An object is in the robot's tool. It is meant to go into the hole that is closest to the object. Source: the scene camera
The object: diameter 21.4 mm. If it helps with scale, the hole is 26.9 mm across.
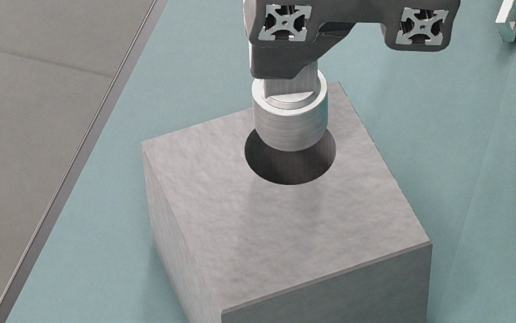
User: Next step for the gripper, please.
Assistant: It's lined up and straight, so slide it straight in.
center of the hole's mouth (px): (290, 149)
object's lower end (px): (291, 126)
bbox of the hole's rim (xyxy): [244, 115, 336, 185]
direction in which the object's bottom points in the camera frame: [0.04, 0.65, 0.76]
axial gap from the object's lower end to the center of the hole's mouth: 10.5 mm
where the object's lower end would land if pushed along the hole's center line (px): (291, 150)
